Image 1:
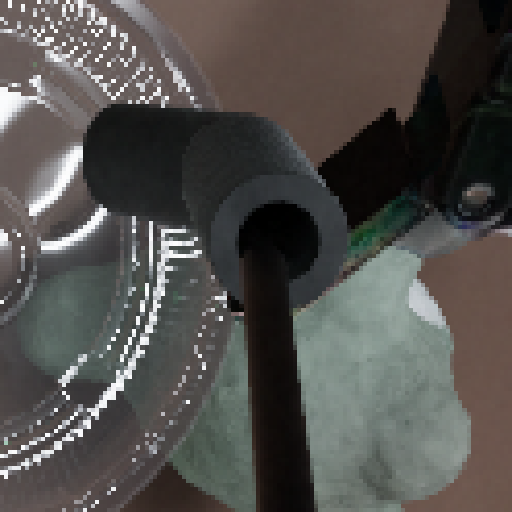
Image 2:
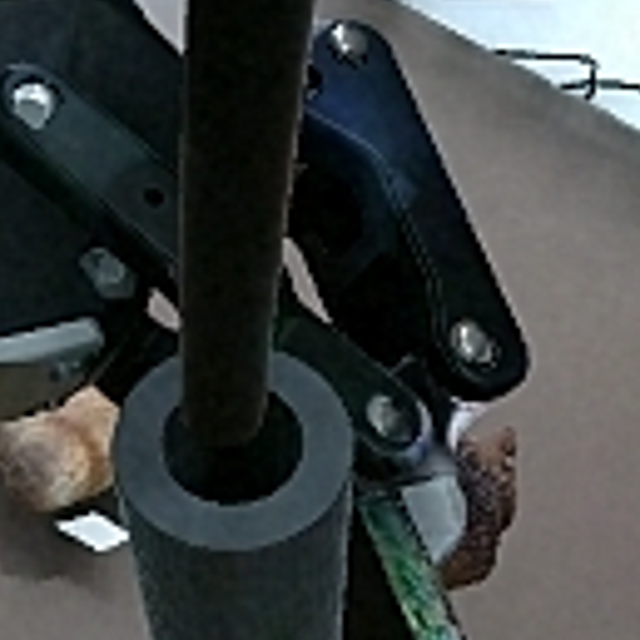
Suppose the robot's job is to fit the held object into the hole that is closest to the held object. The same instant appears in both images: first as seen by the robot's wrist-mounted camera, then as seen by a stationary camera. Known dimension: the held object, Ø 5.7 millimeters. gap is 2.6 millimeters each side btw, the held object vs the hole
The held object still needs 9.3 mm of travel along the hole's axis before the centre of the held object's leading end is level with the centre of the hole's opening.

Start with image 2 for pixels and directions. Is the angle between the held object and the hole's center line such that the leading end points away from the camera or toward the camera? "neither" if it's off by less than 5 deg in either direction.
away
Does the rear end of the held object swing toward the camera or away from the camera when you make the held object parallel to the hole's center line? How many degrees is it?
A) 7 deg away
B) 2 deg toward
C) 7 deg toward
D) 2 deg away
A
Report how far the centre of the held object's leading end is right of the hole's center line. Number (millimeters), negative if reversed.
-0.5
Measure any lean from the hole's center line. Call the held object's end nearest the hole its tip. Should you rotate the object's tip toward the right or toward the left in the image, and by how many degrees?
Toward the right, 3°
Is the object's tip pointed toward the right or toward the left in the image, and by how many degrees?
Toward the left, 3°
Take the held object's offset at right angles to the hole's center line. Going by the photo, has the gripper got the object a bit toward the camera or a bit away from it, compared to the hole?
A bit toward the camera, 3.2 mm.
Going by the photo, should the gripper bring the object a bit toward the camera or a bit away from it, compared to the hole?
A bit away from the camera, 3.2 mm.
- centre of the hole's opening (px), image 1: x=278, y=242
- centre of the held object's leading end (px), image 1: x=263, y=265
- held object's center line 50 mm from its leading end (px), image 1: x=277, y=421
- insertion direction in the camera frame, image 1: [-0.15, -0.27, 0.95]
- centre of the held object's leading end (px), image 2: x=222, y=410
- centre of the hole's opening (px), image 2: x=232, y=441
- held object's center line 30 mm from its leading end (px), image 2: x=239, y=133
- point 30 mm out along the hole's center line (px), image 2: x=220, y=163
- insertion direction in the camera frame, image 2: [-0.19, 0.62, 0.76]
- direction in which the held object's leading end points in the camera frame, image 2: [-0.26, 0.53, 0.81]
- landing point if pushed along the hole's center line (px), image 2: x=227, y=478
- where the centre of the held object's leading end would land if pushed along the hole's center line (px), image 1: x=254, y=248
